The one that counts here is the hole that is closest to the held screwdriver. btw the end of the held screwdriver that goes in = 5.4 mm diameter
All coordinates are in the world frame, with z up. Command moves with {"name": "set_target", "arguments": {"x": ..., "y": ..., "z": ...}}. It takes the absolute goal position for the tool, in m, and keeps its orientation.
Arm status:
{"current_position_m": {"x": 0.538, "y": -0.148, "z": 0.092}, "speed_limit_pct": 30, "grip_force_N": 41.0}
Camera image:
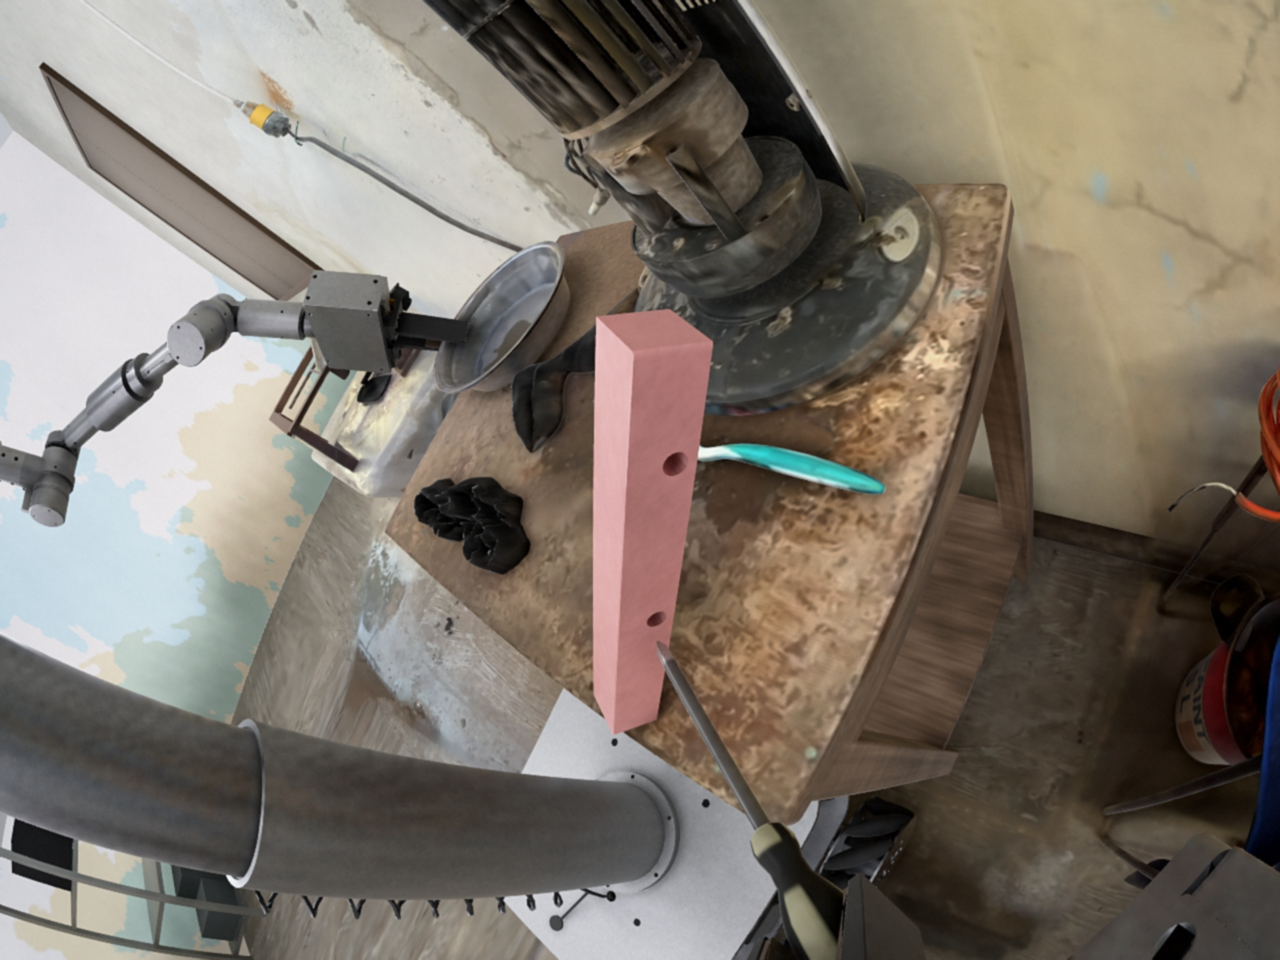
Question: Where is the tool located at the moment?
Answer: {"x": 0.538, "y": -0.148, "z": 0.092}

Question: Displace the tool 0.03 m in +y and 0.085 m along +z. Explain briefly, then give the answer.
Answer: Now at {"x": 0.538, "y": -0.148, "z": 0.092}
Move by {"x": 0.000, "y": 0.030, "z": 0.085}
x: 0.538 + 0.000 = 0.538
y: -0.148 + 0.030 = -0.118
z: 0.092 + 0.085 = 0.177
=> {"name": "set_target", "arguments": {"x": 0.538, "y": -0.118, "z": 0.177}}
